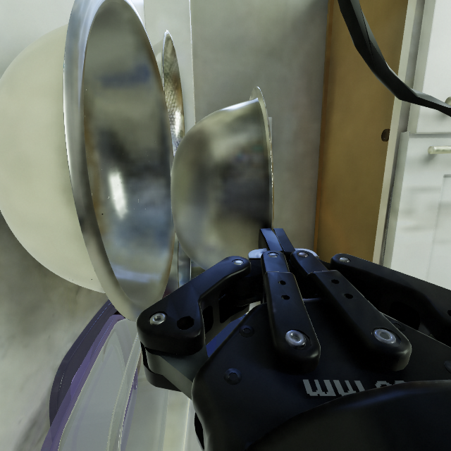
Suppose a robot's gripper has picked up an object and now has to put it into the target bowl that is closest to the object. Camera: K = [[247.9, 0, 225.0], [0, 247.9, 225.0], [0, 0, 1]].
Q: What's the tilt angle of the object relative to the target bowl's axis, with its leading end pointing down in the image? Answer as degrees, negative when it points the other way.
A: 0
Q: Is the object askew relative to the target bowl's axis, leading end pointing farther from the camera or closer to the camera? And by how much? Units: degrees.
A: Farther, 1°
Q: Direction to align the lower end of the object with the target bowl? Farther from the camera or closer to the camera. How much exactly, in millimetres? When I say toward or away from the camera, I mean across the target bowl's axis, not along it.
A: Unclear from this view: probably between 6 mm closer and 9 mm farther. I'd look again from closer, or from another side.
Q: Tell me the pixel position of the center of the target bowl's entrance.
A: x=143, y=172
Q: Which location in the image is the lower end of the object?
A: x=178, y=199
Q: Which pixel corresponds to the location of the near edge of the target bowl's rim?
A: x=74, y=161
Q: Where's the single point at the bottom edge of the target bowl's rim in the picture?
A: x=152, y=288
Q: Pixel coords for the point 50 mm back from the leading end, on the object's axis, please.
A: x=227, y=197
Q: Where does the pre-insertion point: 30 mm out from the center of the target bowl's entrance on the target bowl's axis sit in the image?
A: x=173, y=171
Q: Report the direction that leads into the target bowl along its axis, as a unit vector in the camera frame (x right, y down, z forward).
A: [-1.00, 0.03, -0.03]
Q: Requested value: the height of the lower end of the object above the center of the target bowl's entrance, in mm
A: 35 mm
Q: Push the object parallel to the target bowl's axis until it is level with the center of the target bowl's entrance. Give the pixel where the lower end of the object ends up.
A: x=144, y=199
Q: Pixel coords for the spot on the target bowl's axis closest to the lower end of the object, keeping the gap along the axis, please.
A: x=178, y=171
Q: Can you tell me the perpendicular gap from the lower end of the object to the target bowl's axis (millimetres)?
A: 28 mm
